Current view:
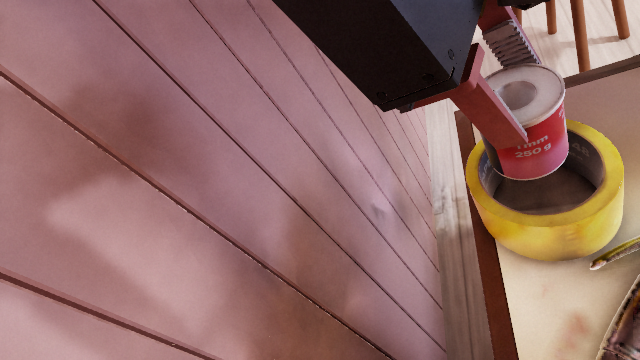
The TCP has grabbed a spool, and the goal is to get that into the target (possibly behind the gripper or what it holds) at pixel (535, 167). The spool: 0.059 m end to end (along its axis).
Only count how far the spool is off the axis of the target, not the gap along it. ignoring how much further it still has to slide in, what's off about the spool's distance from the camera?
it's too far
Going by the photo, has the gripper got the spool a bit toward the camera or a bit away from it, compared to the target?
A bit away from the camera, 10.3 mm.
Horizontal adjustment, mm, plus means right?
3.2 mm
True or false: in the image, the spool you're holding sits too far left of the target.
True
